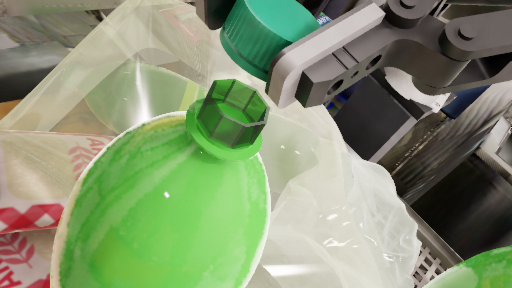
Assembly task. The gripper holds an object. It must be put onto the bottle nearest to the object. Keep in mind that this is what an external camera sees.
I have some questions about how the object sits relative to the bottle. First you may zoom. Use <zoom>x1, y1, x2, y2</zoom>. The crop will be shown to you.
<zoom>140, 0, 350, 210</zoom>
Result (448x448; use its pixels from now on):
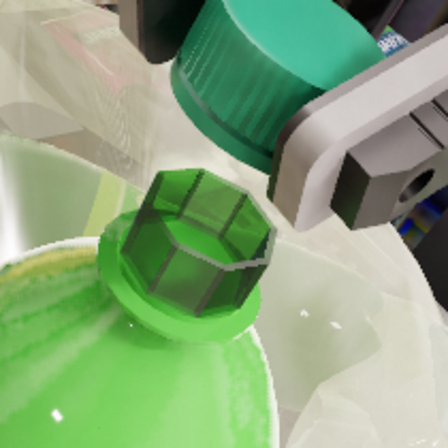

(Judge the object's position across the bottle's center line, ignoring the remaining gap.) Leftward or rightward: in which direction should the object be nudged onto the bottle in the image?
Rightward

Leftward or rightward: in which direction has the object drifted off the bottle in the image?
Leftward

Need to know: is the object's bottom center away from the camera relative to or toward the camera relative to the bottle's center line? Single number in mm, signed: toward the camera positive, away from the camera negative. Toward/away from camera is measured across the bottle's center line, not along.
+2.4

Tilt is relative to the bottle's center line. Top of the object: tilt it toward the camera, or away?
Toward

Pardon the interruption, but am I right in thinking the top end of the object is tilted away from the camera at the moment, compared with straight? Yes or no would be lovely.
Yes

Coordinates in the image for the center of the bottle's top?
[213, 216]

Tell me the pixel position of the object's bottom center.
[259, 113]

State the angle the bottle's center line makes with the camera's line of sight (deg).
53

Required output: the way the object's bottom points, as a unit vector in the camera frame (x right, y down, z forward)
[-0.47, 0.63, 0.62]

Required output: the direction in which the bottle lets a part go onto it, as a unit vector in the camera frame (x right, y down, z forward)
[-0.43, 0.63, 0.65]

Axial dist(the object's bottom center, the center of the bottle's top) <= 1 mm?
No

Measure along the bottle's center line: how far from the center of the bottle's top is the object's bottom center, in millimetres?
23.9 mm

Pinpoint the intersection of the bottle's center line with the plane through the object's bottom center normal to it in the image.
[273, 112]

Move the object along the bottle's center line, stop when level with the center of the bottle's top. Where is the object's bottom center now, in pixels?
[200, 218]
